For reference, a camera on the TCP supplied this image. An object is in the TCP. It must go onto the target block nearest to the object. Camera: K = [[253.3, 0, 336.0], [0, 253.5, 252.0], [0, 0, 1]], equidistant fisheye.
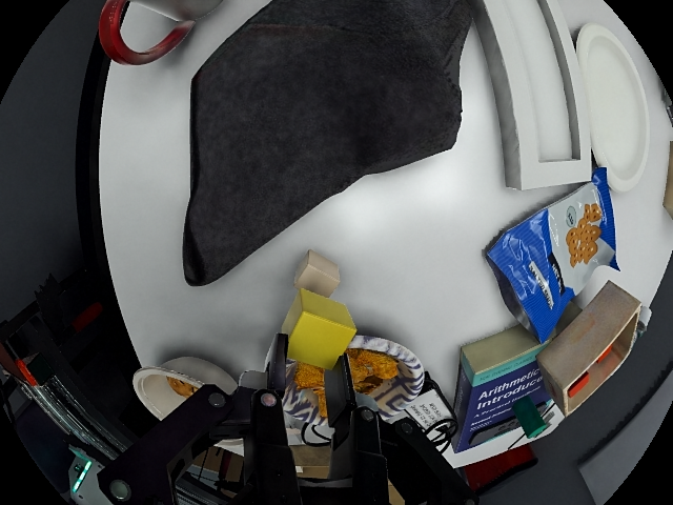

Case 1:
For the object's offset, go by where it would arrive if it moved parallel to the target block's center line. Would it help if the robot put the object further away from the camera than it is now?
No

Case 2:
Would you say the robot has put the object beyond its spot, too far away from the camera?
Yes

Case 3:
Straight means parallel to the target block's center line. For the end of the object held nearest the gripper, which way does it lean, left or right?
right

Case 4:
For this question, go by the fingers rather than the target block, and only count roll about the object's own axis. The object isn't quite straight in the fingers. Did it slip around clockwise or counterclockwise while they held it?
It slipped around clockwise, 4 degrees.

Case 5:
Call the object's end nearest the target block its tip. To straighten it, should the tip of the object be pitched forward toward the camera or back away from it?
The tip should be pitched forward toward the camera.

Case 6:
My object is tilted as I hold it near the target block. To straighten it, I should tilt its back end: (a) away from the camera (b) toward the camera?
a

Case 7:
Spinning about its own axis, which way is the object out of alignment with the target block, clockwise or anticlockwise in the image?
It's out anticlockwise.
